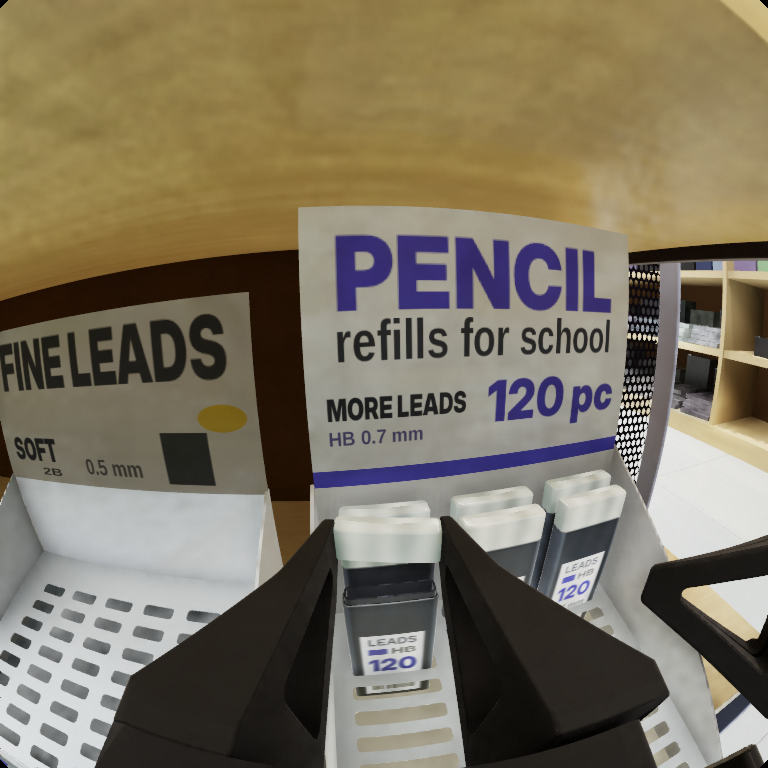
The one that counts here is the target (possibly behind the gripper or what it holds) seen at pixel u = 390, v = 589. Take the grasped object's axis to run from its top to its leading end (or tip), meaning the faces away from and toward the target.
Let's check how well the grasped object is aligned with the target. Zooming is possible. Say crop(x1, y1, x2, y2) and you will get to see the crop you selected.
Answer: crop(300, 490, 460, 650)
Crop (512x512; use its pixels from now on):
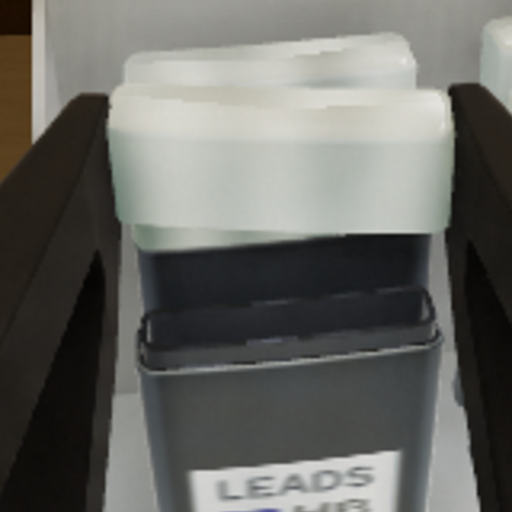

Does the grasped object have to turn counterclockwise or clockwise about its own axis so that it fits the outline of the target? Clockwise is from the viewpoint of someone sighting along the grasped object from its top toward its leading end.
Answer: Counterclockwise

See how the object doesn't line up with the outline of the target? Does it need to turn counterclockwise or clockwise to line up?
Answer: counterclockwise

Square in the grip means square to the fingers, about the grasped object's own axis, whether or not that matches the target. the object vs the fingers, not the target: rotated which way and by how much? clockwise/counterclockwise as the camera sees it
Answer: clockwise, 6°

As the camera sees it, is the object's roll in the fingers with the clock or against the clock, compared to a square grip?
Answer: with the clock

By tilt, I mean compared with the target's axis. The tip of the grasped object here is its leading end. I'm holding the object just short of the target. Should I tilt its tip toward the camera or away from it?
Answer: Toward the camera.

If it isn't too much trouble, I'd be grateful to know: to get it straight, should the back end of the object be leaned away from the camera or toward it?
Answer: Away

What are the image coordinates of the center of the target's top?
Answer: (288, 319)

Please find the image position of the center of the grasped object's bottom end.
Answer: (281, 206)

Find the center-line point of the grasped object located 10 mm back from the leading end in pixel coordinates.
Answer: (278, 125)

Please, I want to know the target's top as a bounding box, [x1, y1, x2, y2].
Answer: [141, 284, 432, 351]

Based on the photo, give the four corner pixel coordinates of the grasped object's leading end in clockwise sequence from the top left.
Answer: (125, 172), (447, 181), (450, 235), (109, 225)

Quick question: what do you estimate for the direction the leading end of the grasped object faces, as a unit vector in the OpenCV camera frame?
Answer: [0.03, 0.97, 0.25]

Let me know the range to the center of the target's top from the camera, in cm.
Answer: 12.8 cm

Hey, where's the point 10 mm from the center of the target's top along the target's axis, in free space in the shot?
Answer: (287, 250)

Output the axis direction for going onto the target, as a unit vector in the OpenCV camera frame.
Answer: [0.02, 0.98, 0.22]

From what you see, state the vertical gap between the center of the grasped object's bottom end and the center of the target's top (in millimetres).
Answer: 15.9 mm

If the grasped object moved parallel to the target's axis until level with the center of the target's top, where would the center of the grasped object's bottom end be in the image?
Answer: (283, 320)
